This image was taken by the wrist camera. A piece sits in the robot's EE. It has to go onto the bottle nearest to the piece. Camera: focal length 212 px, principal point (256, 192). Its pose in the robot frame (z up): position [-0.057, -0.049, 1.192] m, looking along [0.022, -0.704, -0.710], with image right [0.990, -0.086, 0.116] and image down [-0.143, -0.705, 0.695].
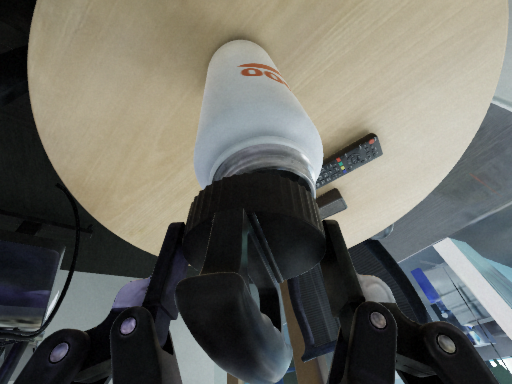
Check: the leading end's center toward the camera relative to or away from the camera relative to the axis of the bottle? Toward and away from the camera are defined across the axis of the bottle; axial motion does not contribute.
toward

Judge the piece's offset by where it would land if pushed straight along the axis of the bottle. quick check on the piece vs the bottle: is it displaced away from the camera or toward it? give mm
toward the camera, 2 mm

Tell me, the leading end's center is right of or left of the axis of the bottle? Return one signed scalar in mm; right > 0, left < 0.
-9

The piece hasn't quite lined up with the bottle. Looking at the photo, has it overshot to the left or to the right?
It has overshot to the left.

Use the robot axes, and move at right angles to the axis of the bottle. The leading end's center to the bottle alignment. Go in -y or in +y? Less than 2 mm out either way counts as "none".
none

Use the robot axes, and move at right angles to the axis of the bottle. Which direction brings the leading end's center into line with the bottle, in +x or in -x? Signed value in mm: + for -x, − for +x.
-9
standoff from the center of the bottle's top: 10 mm
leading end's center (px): (254, 220)
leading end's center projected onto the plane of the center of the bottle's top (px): (252, 206)
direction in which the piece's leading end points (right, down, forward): [-0.02, -0.71, 0.70]

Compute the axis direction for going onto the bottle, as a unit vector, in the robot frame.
[0.00, 0.00, -1.00]
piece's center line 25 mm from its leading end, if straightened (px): (260, 262)

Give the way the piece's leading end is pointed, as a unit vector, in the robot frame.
[0.10, 0.01, -0.99]
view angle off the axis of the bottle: 49°

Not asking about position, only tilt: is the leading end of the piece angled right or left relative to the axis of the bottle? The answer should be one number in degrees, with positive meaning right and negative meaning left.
+6

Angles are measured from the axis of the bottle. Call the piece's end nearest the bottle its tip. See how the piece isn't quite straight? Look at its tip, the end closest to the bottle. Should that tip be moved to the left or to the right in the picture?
Left
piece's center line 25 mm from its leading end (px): (254, 263)

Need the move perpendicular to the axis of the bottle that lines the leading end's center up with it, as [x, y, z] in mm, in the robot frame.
[8.8, -1.3, 0.0]
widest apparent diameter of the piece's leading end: 128 px
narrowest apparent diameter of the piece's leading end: 79 px
